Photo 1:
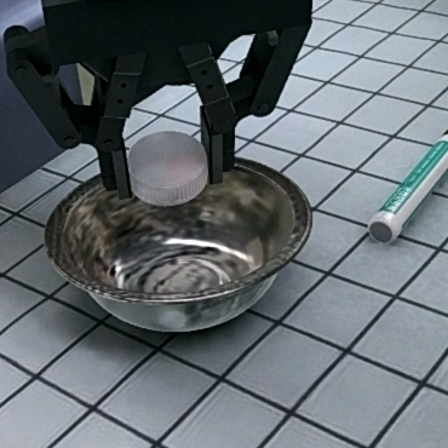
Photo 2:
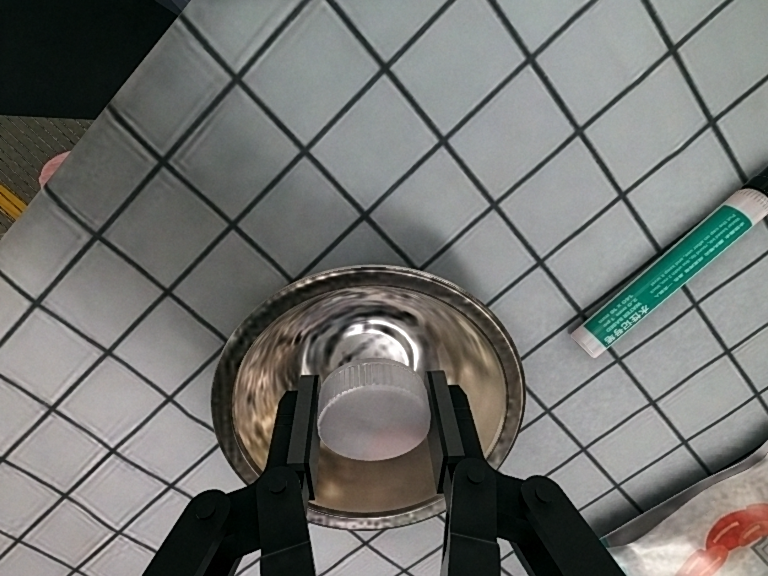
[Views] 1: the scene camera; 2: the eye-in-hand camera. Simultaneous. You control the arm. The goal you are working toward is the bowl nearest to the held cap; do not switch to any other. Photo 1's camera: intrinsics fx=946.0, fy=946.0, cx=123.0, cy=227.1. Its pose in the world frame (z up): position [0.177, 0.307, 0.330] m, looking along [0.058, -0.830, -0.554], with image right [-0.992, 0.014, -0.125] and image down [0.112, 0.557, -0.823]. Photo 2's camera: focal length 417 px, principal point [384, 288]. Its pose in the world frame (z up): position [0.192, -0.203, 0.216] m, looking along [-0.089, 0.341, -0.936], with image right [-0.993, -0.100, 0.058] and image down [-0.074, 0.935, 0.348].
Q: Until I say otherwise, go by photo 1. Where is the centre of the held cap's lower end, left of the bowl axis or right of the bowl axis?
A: Left
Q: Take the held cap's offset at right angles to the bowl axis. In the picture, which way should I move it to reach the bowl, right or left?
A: right
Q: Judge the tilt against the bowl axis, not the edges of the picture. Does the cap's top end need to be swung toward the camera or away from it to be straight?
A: The top end needs to be swung away from the camera.
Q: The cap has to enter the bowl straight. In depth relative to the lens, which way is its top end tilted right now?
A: Toward the lens
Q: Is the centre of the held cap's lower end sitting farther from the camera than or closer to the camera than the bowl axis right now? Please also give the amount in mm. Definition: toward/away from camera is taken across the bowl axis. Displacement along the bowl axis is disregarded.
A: Farther, 17.9 mm
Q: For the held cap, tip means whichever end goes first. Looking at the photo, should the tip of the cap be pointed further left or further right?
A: It should be pointed further right.
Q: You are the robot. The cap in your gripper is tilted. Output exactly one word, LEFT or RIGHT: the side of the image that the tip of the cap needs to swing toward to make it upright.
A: RIGHT
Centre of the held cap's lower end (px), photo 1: [167, 177]
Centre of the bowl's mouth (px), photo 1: [176, 217]
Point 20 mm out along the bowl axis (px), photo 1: [172, 183]
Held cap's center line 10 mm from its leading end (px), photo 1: [166, 163]
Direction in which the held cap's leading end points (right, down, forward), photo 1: [0.09, 0.68, 0.73]
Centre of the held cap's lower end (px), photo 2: [372, 396]
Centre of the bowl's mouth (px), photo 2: [373, 413]
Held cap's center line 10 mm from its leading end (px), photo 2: [373, 417]
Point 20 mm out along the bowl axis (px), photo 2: [375, 446]
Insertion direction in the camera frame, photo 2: [-0.06, -0.35, 0.94]
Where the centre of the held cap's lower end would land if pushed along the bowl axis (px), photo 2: [371, 377]
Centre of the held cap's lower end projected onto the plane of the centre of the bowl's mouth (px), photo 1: [170, 199]
